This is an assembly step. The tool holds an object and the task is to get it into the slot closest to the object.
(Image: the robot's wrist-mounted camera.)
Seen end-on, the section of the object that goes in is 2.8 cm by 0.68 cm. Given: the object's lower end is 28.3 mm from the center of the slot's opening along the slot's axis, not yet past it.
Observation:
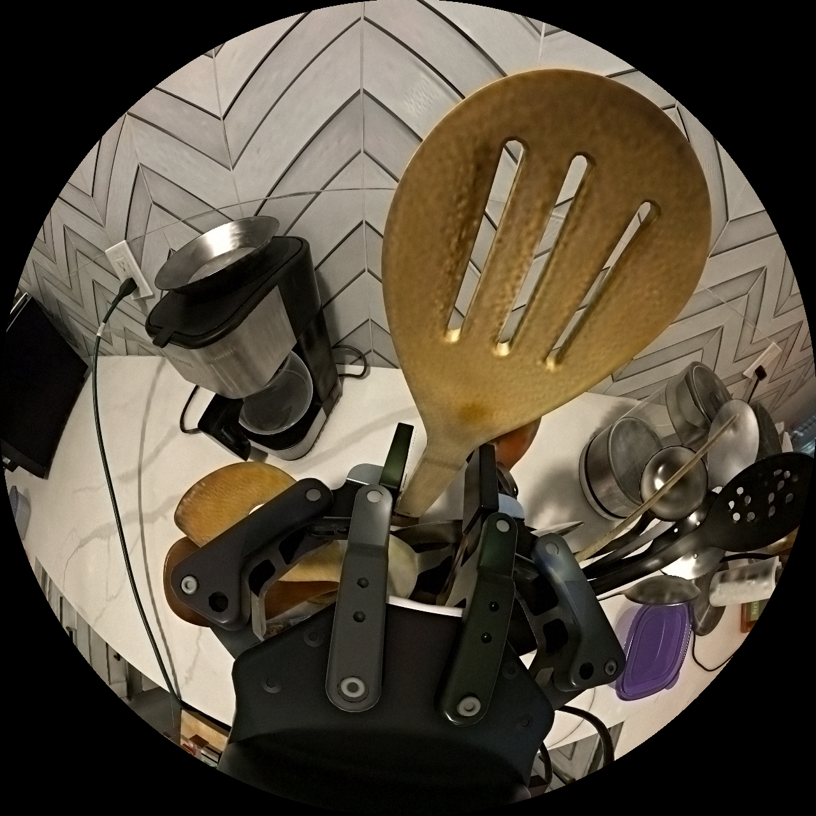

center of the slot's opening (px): (395, 511)
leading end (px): (406, 512)
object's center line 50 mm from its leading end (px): (411, 503)
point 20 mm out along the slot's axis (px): (395, 508)
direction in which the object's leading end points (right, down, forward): [-0.10, 0.50, 0.86]
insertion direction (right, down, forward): [-0.04, 0.52, 0.86]
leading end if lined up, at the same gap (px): (395, 506)

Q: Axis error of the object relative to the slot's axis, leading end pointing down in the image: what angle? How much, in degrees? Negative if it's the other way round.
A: -1

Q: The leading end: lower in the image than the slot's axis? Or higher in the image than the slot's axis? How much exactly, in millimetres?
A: lower, 6.6 mm

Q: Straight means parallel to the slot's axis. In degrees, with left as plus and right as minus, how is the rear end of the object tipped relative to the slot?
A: -3°
